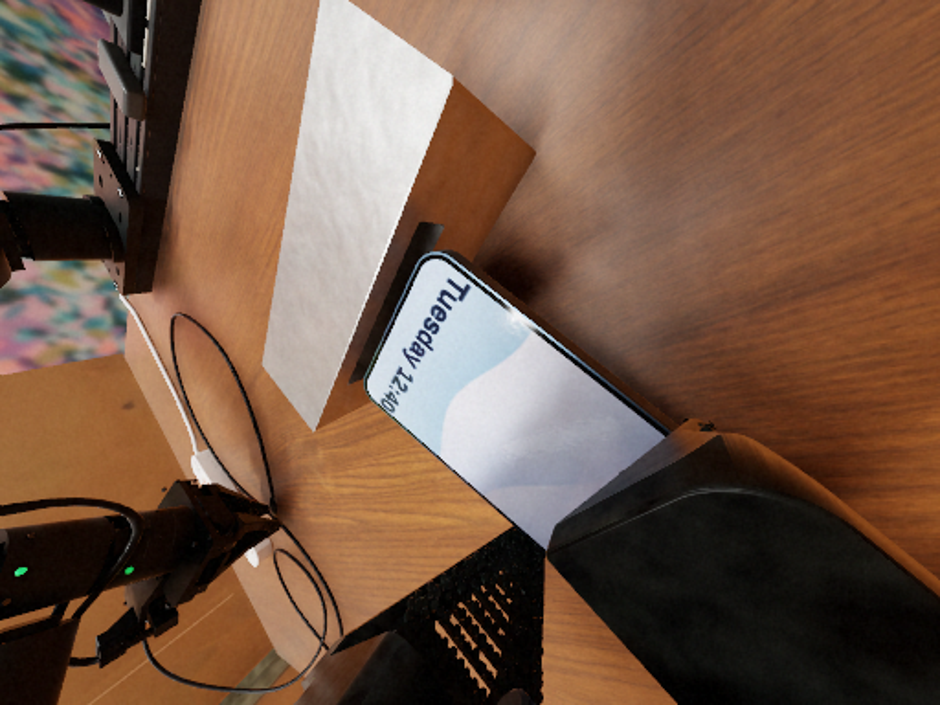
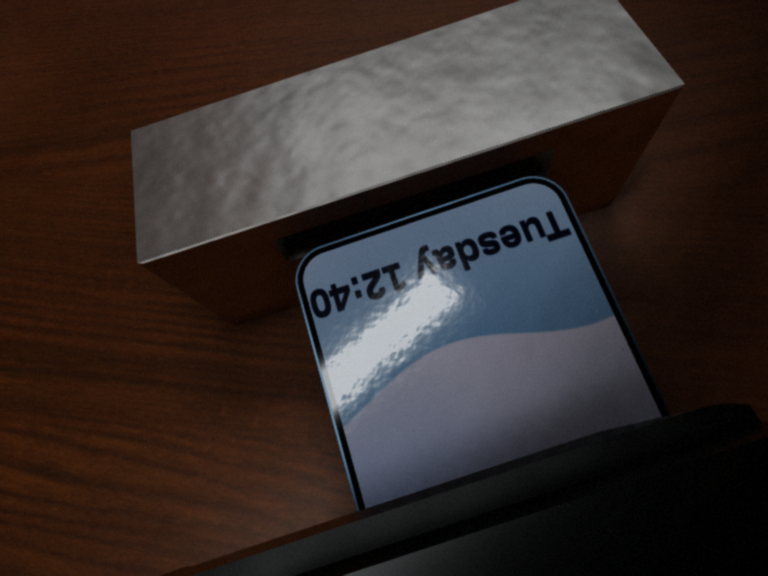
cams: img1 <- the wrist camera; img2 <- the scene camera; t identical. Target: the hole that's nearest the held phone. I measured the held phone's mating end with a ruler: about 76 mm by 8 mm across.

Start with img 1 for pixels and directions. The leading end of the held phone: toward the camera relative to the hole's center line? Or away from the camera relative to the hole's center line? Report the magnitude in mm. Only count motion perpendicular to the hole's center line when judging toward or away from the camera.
Toward, 1.9 mm
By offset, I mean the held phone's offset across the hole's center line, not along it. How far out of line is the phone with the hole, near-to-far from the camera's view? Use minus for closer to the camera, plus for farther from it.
-1.9 mm
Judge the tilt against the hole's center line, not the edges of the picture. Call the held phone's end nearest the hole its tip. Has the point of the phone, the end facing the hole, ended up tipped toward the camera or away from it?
Toward the camera
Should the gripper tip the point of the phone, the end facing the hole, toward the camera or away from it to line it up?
Away from it
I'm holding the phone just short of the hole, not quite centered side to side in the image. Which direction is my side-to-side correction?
Rightward.
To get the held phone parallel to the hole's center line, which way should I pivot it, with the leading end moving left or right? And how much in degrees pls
Right, 6°
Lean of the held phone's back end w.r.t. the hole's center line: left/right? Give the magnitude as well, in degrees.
Right, 6°
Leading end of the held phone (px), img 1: [392, 325]
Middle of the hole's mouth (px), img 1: [388, 317]
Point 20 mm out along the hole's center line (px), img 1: [421, 352]
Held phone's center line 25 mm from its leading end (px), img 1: [441, 366]
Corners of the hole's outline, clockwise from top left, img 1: [419, 220], [445, 224], [370, 375], [346, 385]
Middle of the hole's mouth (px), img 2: [414, 208]
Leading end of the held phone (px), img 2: [420, 216]
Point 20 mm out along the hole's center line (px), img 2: [436, 268]
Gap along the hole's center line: 4.5 mm
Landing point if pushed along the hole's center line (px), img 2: [415, 203]
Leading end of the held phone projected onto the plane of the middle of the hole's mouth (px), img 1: [385, 317]
